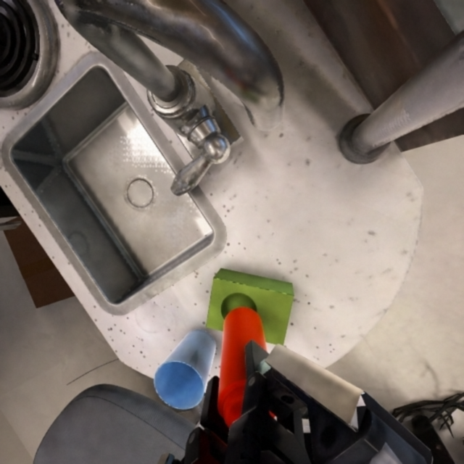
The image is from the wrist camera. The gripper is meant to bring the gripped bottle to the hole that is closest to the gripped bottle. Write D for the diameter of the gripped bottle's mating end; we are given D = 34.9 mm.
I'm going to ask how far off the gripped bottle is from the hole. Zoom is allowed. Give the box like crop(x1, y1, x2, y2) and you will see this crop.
crop(190, 260, 290, 360)
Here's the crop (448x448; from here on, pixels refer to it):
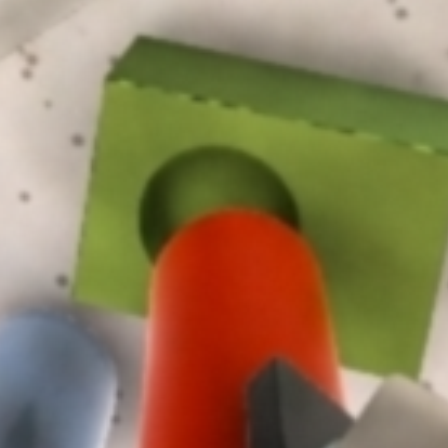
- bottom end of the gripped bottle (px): [236, 287]
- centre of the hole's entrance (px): [218, 225]
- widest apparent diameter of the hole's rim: 166 px
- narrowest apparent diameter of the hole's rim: 152 px
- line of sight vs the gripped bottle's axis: 27.2 degrees
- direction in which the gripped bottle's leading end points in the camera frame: [0.00, -0.13, 0.99]
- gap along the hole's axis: 17 mm
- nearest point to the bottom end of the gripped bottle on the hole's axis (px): [205, 261]
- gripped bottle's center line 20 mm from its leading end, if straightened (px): [221, 340]
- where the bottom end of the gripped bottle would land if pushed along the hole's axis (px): [247, 249]
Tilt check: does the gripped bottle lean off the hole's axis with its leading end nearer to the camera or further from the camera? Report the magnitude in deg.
further, 3.8 degrees
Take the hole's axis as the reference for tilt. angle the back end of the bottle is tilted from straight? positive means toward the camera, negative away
+3.8°
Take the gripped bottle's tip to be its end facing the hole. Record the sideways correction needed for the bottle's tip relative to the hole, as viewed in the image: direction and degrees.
Right, 9.7°
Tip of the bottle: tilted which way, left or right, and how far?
9.7° to the left
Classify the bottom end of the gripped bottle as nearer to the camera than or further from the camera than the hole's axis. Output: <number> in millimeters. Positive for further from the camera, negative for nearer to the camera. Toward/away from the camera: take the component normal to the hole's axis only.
3
